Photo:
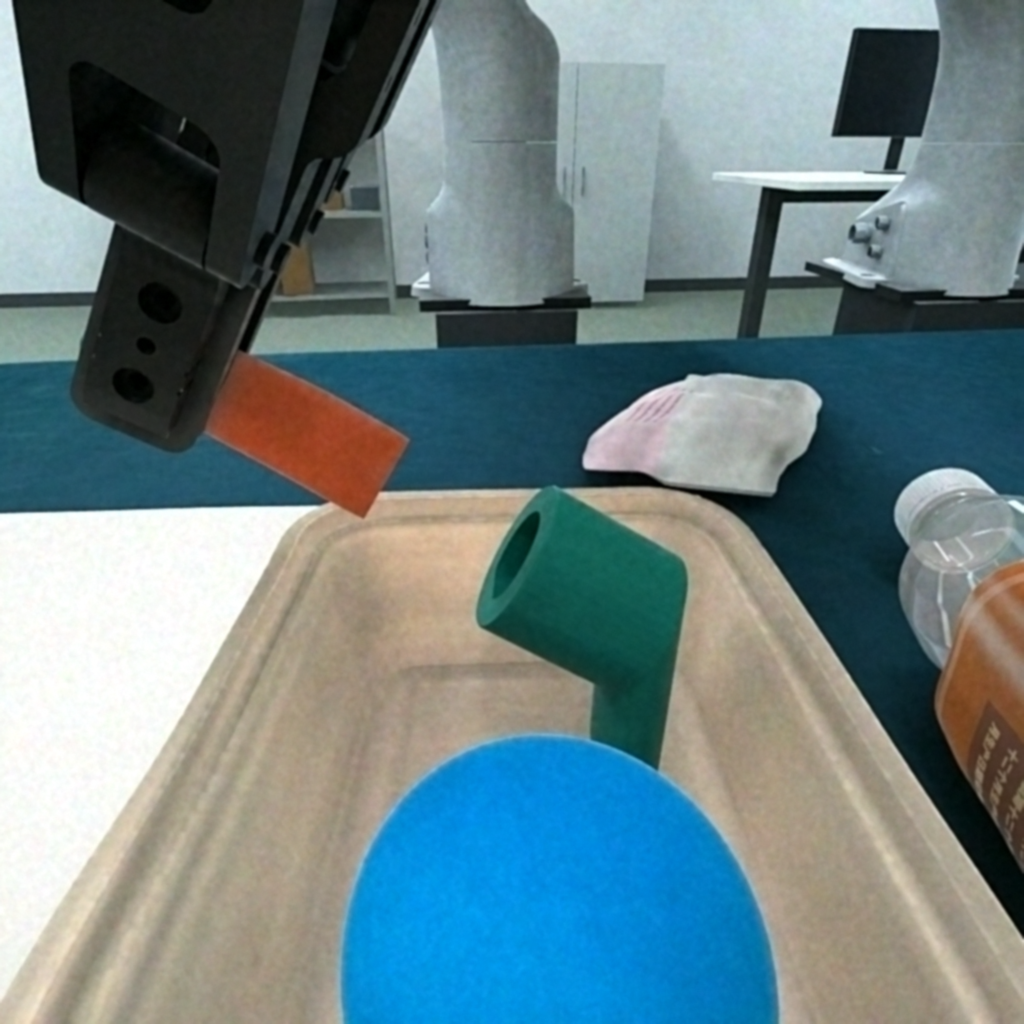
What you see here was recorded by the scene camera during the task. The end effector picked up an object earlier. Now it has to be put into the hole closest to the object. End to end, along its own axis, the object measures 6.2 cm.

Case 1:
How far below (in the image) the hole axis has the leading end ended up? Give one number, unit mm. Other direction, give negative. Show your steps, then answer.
Leading end at (388, 480), hole at (514, 554)
Gap along the axis ≈ 31.0 mm
Pushed straight in, it lands at (516, 548)
Its miss has a component of 6.4 px up in the image
Scale that way ≈ 4.61 px/mm
Offset = 6.4 / 4.61 = 1.4 mm
Answer: -1.4
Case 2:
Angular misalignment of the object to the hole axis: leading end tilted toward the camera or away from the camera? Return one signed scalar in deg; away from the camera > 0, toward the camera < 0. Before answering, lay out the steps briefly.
Leading end at (388, 480)
30 mm back along its center line: (253, 409)
If it were straight, that would be at (252, 407)
The difference has a component of 1.5 px away from the camera
At about 1.0 px/mm, that's 1.5 / 1.0 = 1.5 mm
Its back end leans asin(1.5 / 30) = 3° that way, so its leading end points toward the camera
Answer: -3
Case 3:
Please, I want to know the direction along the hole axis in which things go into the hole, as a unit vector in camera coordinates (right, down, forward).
[0.86, 0.47, 0.21]
